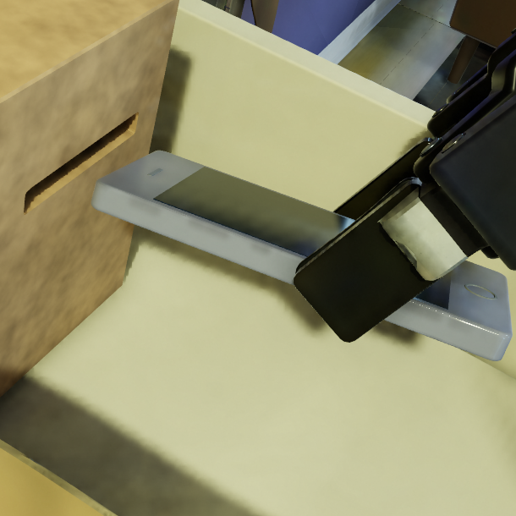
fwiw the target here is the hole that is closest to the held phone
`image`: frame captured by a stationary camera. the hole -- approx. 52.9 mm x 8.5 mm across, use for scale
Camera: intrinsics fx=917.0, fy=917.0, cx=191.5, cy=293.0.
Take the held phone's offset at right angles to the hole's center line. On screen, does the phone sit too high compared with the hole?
Yes
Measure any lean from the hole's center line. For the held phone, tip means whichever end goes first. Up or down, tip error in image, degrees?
Down 9°
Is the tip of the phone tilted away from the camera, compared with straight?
No
